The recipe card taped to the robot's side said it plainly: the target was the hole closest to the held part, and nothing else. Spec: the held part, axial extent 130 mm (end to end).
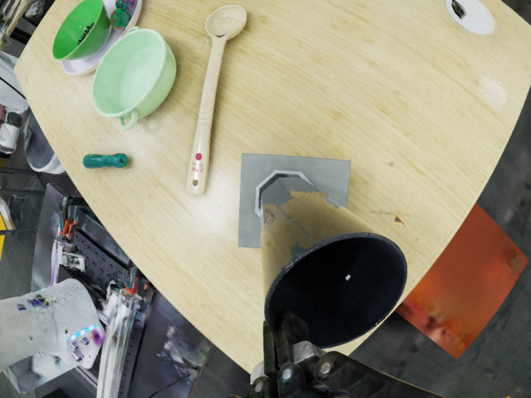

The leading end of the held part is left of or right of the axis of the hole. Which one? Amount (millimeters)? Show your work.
Leading end at [288, 203], hole at [286, 201]
Gap along the axis ≈ 13.3 mm
Pushed straight in, it lands at [286, 201]
Its miss has a component of 0.5 px right
Scale that way ≈ 1.04 px/mm
Offset = 0.5 / 1.04 = 0.5 mm
Answer: Right, 0.5 mm
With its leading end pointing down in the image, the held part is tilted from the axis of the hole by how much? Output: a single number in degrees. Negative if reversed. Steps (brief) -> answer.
Leading end at [288, 203]
50 mm back along its center line: [302, 229]
If it were straight, that would be at [293, 216]
The difference has a component of 13.4 px down in the image
At about 1.32 px/mm, that's 13.4 / 1.32 = 10.2 mm
Its rear end leans asin(10.2 / 50) = 12° that way, so its leading end points up in the image
Answer: -12
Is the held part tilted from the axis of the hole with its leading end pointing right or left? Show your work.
Leading end at [288, 203]
50 mm back along its center line: [302, 229]
If it were straight, that would be at [293, 216]
The difference has a component of 9.7 px right
At about 1.35 px/mm, that's 9.7 / 1.35 = 7.2 mm
Its rear end leans asin(7.2 / 50) = 8° that way, so its leading end points left
Answer: Left
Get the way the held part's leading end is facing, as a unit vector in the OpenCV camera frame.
[-0.14, -0.36, 0.92]
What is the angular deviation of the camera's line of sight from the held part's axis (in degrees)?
26 degrees
